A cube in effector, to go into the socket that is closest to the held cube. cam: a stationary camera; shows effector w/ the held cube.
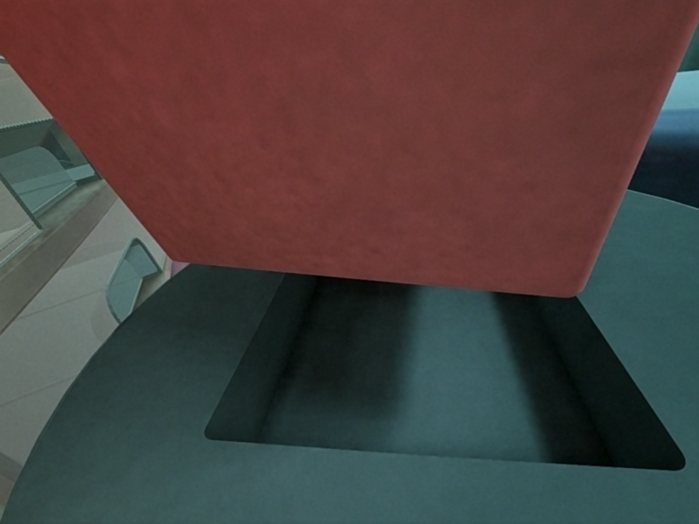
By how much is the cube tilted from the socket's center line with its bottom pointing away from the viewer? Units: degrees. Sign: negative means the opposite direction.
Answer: 9.8
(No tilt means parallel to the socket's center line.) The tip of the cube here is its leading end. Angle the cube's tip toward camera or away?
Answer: toward
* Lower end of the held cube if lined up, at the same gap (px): (388, 183)
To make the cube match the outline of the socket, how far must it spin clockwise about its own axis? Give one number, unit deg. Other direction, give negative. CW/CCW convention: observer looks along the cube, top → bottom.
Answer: -11.5
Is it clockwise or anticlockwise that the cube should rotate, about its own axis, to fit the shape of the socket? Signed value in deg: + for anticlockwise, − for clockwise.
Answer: 11.5
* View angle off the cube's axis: 62.7 degrees
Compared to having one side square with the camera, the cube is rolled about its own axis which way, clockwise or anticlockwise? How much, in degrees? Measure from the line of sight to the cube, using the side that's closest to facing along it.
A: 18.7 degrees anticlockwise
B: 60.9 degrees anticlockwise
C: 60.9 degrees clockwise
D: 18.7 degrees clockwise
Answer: D
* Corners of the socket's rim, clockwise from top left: (304, 236), (520, 212), (694, 471), (197, 443)
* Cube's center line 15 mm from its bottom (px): (365, 101)
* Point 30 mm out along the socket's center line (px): (388, 184)
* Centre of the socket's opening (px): (404, 296)
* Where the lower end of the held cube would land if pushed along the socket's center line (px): (393, 272)
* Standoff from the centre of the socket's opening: 3.01 cm
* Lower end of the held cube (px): (377, 169)
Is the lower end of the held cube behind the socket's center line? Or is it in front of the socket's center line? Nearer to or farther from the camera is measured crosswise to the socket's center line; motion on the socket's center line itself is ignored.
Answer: Behind
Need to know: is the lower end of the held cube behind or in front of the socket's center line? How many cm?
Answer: 1.06 cm behind
